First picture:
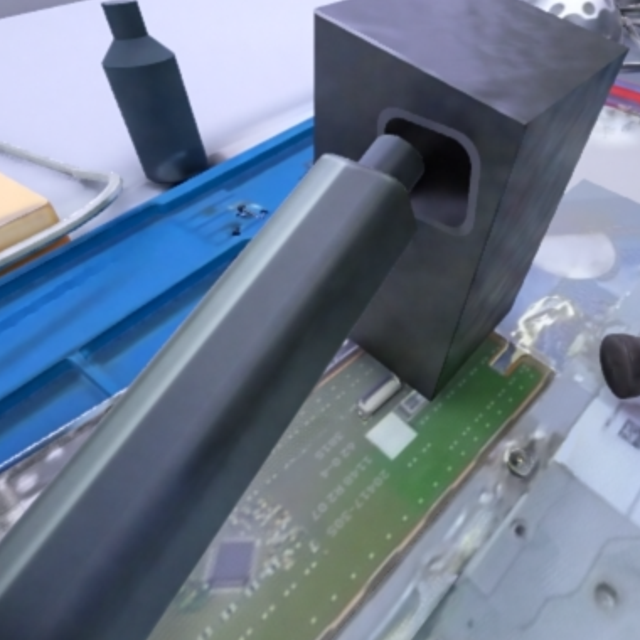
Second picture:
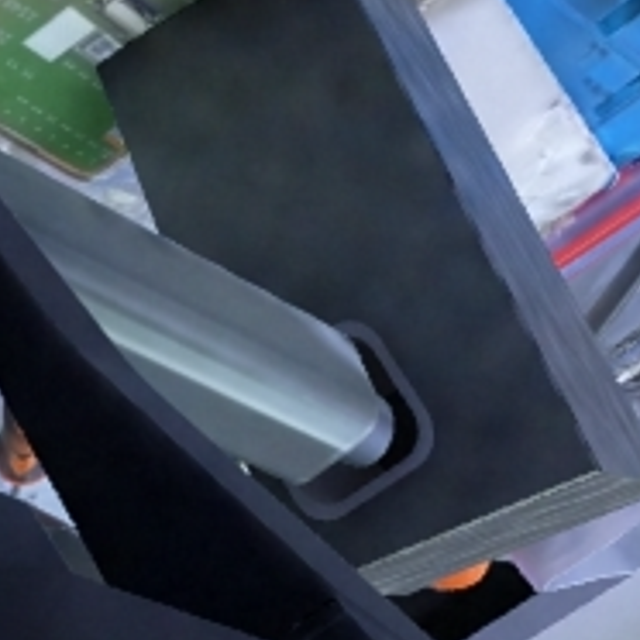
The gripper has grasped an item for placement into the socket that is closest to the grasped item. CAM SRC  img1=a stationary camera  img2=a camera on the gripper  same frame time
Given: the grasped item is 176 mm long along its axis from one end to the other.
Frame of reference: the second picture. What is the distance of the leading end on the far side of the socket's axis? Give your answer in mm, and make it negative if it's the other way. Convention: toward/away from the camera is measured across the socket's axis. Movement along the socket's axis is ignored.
-5
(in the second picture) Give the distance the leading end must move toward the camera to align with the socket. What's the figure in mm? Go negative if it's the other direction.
-5
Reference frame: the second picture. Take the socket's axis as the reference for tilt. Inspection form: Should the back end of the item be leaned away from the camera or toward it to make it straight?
The back end should be leaned 18° toward the camera.
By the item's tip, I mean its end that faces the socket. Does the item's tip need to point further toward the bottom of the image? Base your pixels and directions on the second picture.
No
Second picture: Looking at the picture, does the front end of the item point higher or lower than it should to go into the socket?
lower
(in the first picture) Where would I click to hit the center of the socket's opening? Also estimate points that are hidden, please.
(425, 174)
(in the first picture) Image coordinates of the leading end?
(400, 155)
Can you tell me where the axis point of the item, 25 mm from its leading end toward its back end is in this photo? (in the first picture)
(316, 268)
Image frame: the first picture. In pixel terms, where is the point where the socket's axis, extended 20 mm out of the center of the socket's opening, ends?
(346, 227)
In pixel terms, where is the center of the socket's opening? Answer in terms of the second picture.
(336, 419)
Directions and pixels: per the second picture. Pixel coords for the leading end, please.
(363, 429)
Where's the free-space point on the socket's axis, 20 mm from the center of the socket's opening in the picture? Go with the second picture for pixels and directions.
(273, 406)
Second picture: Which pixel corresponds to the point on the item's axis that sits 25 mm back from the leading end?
(237, 368)
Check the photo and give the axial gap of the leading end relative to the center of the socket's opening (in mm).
3
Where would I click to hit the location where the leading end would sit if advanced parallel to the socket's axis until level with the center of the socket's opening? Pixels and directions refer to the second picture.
(371, 431)
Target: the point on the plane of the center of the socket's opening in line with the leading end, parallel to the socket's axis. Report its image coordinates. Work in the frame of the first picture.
(411, 148)
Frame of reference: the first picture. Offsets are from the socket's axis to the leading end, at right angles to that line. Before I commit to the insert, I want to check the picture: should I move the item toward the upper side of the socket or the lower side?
Move it toward the lower side in the picture.
